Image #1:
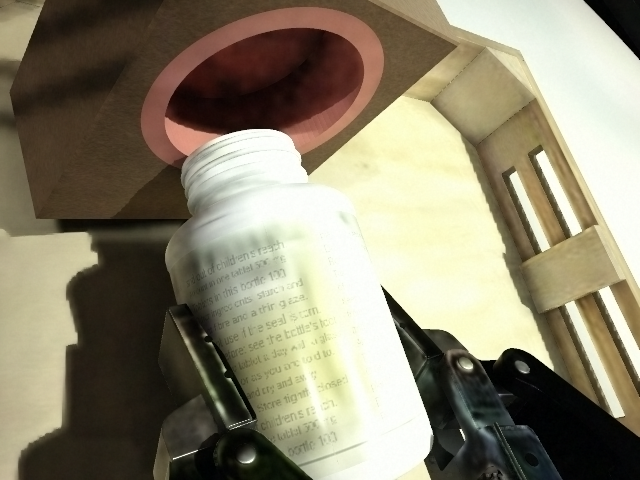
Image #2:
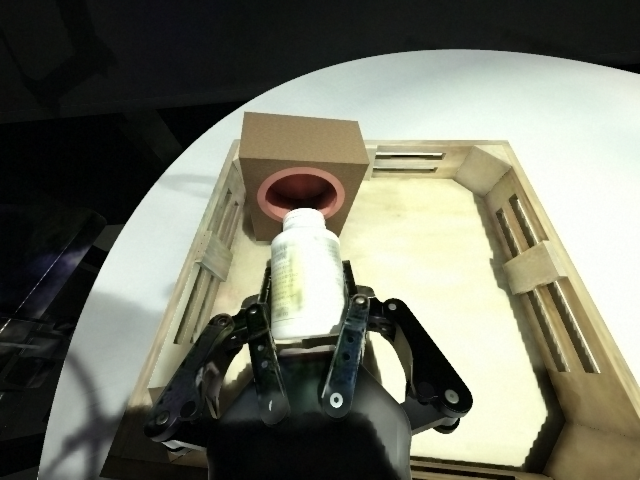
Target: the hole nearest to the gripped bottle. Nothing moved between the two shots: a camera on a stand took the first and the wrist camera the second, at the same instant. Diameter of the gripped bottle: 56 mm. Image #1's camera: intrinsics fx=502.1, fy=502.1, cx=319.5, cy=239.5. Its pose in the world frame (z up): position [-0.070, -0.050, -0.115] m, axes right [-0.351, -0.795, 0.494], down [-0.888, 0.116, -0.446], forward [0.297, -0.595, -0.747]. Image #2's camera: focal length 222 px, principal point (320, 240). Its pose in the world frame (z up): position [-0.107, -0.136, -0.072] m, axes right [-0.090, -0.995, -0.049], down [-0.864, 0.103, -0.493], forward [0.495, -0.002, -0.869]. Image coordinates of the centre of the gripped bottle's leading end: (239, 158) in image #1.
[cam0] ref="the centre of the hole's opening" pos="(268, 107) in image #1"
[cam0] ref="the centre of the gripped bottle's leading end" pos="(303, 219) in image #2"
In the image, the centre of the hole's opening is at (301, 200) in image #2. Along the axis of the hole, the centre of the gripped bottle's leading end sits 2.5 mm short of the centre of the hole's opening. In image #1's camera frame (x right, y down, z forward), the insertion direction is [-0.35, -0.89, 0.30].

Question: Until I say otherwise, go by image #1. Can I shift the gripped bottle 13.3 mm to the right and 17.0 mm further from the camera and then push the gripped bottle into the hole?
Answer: Not yet. That move goes the wrong way. Tilt the gripped bottle's back end 3 degrees to the right and 3 degrees nearer to the camera, pivoting on its leading end. Shift the gripped bottle 13.3 mm to the right and 17.0 mm nearer to the camera. Then slide it straight in.
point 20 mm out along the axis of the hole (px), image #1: (293, 168)
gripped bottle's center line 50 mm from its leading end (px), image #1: (287, 315)
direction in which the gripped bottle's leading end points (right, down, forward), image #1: [-0.31, -0.92, 0.24]
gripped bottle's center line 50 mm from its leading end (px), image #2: (307, 274)
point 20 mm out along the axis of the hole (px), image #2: (303, 221)
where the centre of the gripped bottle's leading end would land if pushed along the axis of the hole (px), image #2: (303, 216)
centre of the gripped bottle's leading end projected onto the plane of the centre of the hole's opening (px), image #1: (236, 152)
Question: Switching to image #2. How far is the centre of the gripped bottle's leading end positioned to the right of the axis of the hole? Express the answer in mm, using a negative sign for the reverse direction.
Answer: 0.7
